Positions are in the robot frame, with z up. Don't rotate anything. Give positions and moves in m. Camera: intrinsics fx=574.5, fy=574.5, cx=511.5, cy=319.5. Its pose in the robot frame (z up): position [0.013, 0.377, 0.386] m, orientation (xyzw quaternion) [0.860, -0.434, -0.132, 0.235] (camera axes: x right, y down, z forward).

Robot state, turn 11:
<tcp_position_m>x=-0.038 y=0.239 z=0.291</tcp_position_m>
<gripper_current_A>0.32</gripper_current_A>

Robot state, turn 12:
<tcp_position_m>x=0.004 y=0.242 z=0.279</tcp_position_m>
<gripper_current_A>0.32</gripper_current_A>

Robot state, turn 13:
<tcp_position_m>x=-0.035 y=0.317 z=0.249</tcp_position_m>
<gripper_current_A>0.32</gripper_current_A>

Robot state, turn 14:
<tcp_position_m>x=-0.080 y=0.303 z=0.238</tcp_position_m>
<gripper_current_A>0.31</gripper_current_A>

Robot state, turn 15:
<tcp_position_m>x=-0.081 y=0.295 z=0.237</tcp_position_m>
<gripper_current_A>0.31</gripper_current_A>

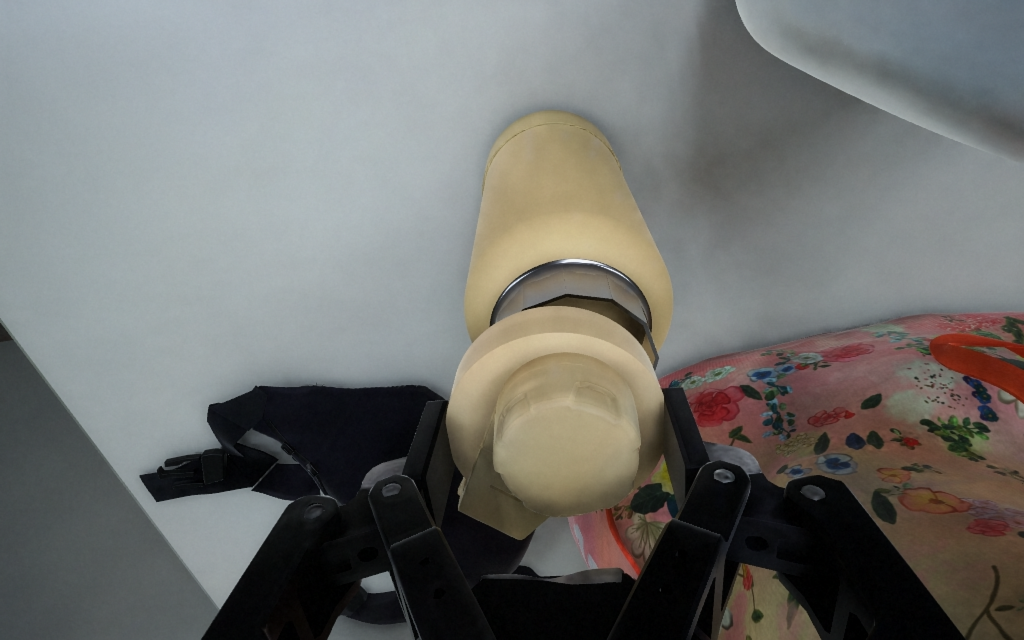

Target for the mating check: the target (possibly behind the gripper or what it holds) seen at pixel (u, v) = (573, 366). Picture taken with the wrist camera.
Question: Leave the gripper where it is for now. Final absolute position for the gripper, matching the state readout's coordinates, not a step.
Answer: x=-0.081 y=0.295 z=0.237

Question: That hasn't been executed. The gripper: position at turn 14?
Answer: x=-0.080 y=0.303 z=0.238

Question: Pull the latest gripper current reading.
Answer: 0.31 A

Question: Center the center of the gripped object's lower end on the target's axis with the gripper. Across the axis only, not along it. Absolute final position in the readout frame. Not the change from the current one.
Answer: x=-0.078 y=0.287 z=0.237
